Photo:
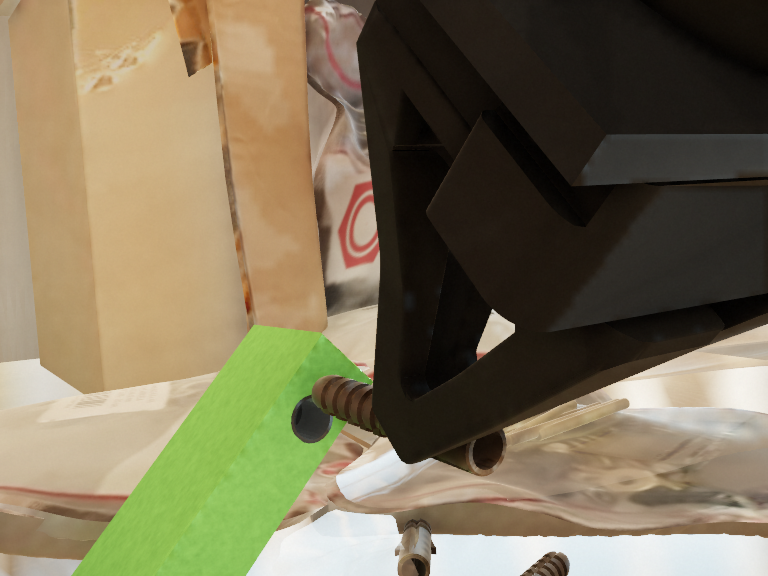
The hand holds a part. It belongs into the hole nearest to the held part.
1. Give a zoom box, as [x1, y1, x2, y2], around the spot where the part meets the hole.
[190, 290, 370, 470]
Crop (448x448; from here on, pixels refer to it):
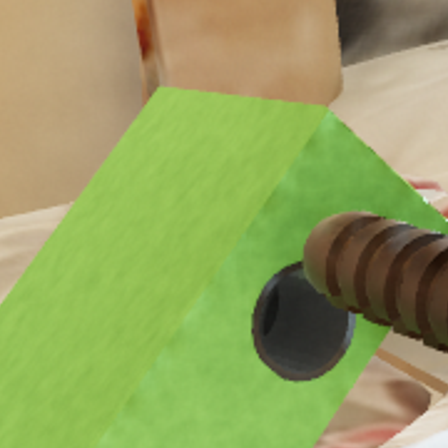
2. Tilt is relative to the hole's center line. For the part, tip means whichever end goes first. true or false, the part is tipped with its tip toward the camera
true
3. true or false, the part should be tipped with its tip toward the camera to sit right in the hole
false
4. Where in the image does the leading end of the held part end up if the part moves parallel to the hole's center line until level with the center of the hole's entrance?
x=257, y=236
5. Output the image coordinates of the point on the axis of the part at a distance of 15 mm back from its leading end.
x=432, y=288
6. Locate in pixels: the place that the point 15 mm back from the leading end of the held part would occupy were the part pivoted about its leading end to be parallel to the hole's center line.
x=428, y=273
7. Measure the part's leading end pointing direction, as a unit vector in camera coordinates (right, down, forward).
[-0.60, -0.11, 0.79]
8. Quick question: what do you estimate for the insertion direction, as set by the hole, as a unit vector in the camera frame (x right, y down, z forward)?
[-0.58, -0.03, 0.82]
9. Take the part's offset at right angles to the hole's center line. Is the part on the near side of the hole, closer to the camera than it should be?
Yes
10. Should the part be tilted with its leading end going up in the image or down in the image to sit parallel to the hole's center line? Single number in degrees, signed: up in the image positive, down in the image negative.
-4
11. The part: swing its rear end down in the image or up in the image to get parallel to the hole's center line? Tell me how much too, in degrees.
Up, 4°
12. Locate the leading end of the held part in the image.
x=334, y=253
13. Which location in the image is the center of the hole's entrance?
x=304, y=321
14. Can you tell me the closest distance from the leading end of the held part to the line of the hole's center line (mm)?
9.8 mm
